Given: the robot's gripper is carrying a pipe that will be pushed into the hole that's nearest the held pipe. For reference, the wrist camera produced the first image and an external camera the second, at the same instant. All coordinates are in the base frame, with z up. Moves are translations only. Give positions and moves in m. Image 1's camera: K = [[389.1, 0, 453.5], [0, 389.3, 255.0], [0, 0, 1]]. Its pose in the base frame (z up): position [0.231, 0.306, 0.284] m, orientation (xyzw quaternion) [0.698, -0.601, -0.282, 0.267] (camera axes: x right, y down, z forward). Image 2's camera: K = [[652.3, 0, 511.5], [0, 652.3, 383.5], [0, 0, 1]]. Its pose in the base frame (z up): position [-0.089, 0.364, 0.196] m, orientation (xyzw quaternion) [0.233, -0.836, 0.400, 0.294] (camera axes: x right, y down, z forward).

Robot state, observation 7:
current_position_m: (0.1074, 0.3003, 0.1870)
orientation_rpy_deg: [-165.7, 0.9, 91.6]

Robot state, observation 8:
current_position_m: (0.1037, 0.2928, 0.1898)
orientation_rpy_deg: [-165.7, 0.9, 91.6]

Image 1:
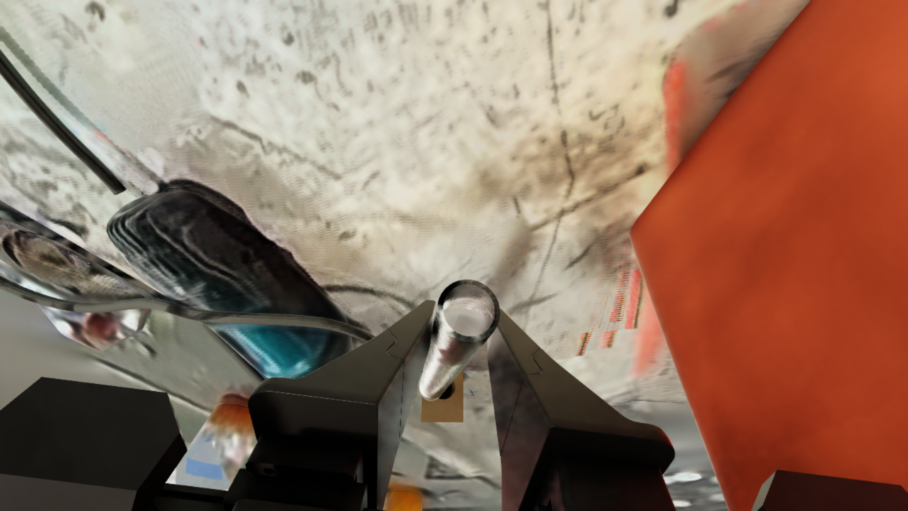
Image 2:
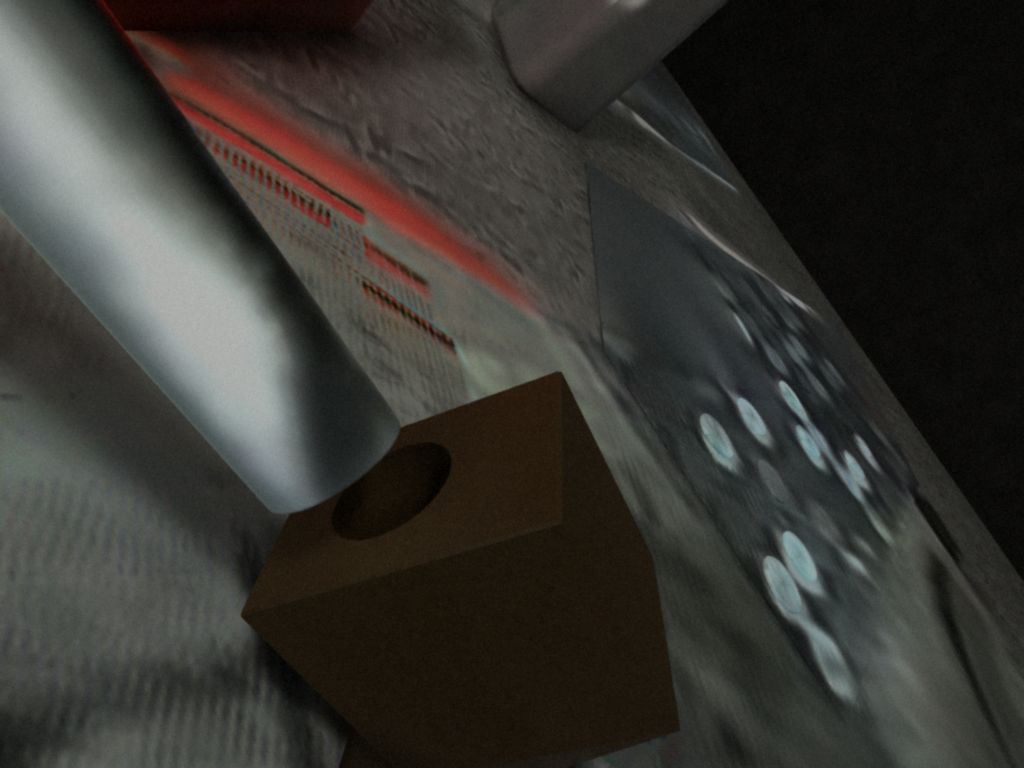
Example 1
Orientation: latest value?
[-165.7, 0.9, 91.6]

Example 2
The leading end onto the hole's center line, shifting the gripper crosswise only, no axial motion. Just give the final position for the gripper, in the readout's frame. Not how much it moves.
(0.1052, 0.2813, 0.1860)

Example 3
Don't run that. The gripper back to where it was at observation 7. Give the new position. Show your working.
Now at (0.1037, 0.2928, 0.1898)
Move by (0.0037, 0.0075, -0.0028)
x: 0.1037 + 0.0037 = 0.1074
y: 0.2928 + 0.0075 = 0.3003
z: 0.1898 - 0.0028 = 0.1870
Answer: (0.1074, 0.3003, 0.1870)
